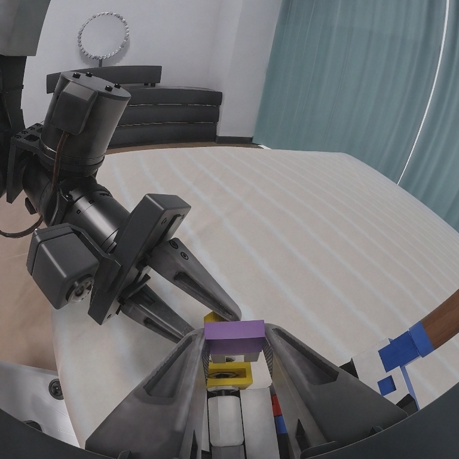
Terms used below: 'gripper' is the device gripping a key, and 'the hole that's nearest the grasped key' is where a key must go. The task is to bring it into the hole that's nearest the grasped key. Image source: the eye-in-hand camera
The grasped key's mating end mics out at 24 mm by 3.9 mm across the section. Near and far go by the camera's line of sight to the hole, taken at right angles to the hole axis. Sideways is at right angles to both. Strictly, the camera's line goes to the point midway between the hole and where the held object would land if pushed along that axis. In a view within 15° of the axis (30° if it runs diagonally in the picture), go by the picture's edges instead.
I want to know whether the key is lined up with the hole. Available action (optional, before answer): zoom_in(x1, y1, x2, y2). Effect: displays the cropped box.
zoom_in(170, 310, 280, 420)
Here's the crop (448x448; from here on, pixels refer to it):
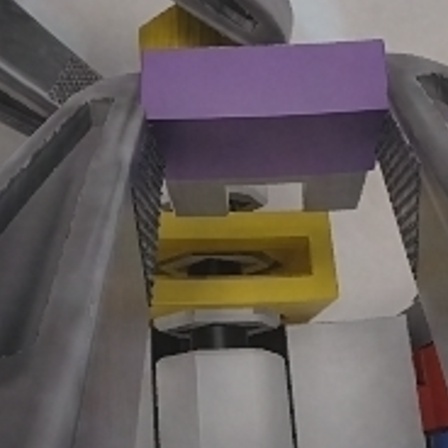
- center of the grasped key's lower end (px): (265, 208)
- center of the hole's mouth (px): (229, 258)
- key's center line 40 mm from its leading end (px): (264, 90)
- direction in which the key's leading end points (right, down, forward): [0.02, 0.78, 0.63]
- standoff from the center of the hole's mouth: 15.7 mm
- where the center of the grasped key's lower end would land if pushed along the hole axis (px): (245, 239)
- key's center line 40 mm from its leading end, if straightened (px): (343, 84)
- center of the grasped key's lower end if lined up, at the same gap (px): (248, 229)

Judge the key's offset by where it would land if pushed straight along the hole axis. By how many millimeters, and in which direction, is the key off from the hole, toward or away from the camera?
4.0 mm away from the camera

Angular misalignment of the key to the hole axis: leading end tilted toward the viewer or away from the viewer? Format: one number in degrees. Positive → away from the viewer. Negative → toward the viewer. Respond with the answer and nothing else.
6.7

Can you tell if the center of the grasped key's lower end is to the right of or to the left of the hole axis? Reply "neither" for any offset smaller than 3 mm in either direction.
neither

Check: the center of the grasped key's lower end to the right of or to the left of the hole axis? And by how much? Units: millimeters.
right, 0.5 mm

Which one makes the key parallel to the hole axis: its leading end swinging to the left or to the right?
left

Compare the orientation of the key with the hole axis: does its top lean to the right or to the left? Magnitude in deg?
left, 9.2 degrees
